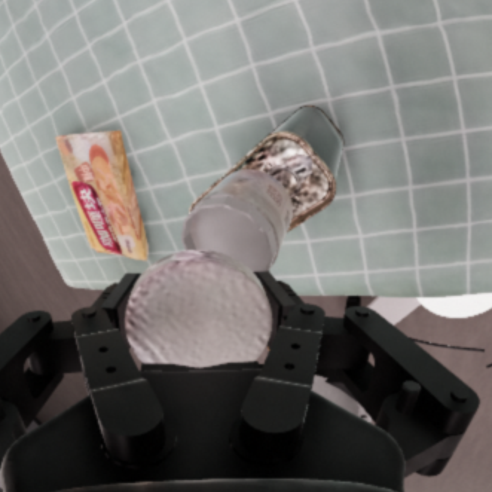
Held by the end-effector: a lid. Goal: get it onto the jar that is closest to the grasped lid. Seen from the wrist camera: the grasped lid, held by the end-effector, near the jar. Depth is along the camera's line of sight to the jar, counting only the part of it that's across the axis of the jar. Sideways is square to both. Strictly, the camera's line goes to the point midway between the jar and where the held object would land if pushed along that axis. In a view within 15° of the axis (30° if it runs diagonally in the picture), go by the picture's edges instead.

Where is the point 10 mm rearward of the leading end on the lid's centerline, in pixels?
(198, 328)

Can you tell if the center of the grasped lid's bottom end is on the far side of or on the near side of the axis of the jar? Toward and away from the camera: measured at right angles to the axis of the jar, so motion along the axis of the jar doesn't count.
near side

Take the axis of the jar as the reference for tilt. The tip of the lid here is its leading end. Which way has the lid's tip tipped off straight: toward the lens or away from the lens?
Away from the lens, by 27°.

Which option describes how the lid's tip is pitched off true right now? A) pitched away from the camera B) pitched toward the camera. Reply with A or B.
A

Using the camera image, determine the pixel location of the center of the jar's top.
(224, 248)

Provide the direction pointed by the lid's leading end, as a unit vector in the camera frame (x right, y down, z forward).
[-0.04, -0.33, 0.94]

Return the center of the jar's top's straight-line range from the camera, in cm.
17.2 cm

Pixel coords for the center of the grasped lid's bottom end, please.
(198, 314)

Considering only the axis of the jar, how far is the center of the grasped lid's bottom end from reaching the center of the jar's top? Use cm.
4.54 cm

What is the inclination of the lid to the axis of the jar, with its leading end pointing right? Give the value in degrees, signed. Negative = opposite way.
-16

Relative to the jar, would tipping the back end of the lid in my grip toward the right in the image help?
No

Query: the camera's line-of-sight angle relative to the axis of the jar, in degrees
41

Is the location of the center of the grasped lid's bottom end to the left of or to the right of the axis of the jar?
right

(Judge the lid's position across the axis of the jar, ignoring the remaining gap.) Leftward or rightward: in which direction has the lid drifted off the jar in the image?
Rightward

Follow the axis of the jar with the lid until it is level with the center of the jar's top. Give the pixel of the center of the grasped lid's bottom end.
(239, 250)
